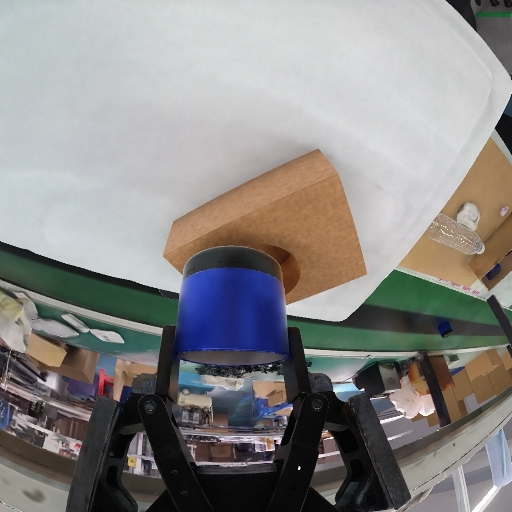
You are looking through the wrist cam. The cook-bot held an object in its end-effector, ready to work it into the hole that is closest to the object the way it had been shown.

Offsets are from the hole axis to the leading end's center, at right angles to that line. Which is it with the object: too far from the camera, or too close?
Too close to the camera, 24.2 mm.
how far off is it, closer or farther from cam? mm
closer, 24.2 mm
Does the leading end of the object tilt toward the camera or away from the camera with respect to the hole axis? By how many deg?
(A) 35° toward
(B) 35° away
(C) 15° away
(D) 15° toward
D
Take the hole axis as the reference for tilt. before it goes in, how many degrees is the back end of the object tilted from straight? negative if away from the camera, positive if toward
-15°
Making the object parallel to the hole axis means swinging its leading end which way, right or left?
left
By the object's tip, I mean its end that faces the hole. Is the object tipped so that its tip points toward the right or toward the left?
Its tip points toward the right.
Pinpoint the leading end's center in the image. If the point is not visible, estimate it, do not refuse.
(232, 268)
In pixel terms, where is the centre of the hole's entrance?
(257, 277)
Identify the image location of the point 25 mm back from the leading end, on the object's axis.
(232, 308)
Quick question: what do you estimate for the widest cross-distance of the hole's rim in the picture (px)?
87
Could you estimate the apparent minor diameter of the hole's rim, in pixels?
59
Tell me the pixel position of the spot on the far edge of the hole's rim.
(257, 303)
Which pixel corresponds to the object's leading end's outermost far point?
(235, 287)
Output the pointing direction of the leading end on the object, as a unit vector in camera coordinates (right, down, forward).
[-0.03, -0.85, 0.53]
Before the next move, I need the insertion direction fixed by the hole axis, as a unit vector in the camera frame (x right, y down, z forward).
[-0.06, -0.68, 0.73]
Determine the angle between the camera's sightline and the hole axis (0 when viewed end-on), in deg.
48
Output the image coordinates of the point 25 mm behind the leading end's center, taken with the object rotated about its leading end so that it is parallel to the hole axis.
(232, 302)
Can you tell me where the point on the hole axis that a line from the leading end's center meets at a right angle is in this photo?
(258, 292)
